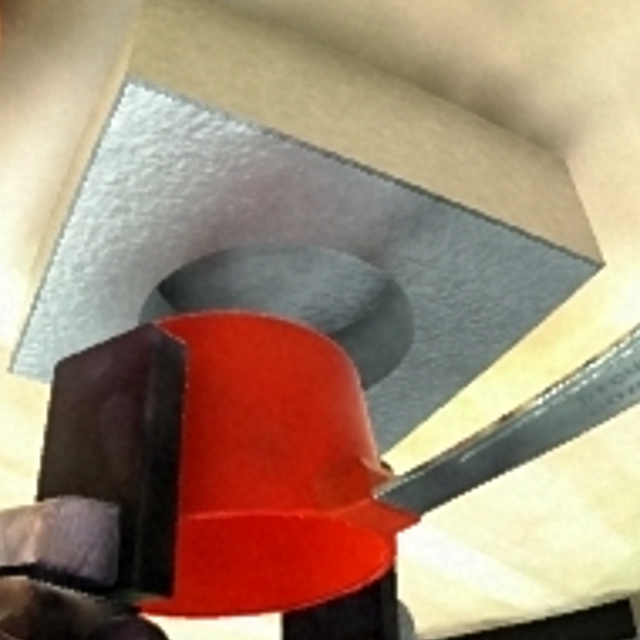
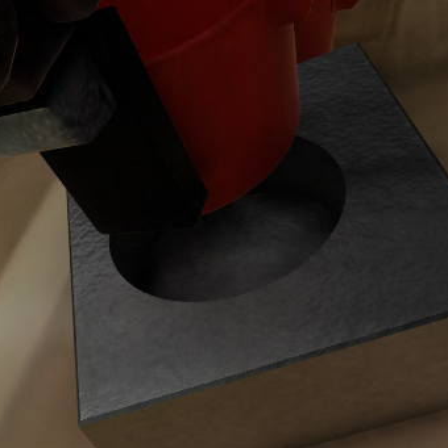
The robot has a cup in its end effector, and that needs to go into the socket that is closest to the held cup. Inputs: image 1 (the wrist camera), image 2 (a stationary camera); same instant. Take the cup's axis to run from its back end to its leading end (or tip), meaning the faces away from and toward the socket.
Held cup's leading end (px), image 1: (216, 390)
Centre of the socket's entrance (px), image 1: (276, 338)
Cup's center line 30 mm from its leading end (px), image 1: (229, 547)
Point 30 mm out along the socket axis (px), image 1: (281, 481)
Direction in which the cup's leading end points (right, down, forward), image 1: [-0.15, -0.76, 0.64]
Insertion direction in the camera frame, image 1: [-0.07, -0.75, 0.66]
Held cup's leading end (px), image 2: (182, 141)
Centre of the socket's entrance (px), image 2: (221, 209)
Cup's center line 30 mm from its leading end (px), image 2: (138, 7)
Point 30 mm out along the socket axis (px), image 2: (181, 85)
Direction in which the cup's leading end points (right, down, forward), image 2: [0.28, 0.50, 0.82]
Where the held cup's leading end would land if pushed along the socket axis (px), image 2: (197, 186)
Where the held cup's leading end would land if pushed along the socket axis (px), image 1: (218, 335)
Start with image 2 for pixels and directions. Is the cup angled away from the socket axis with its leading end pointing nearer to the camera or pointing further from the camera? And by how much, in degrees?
Further, 5 degrees
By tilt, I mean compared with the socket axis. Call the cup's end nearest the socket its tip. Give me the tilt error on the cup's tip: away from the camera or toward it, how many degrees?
Away from the camera, 5°
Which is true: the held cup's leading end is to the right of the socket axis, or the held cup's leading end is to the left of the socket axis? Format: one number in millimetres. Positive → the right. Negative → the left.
-3
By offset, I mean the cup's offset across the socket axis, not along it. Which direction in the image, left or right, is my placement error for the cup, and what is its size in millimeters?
Left, 3 mm
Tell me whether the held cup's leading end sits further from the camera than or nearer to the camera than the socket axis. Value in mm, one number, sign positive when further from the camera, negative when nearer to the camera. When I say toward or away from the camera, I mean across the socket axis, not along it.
11
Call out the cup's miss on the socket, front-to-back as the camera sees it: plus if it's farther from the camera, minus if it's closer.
+11 mm
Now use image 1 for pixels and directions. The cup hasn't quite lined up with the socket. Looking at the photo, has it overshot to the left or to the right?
It has overshot to the left.
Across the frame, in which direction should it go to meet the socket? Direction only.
right
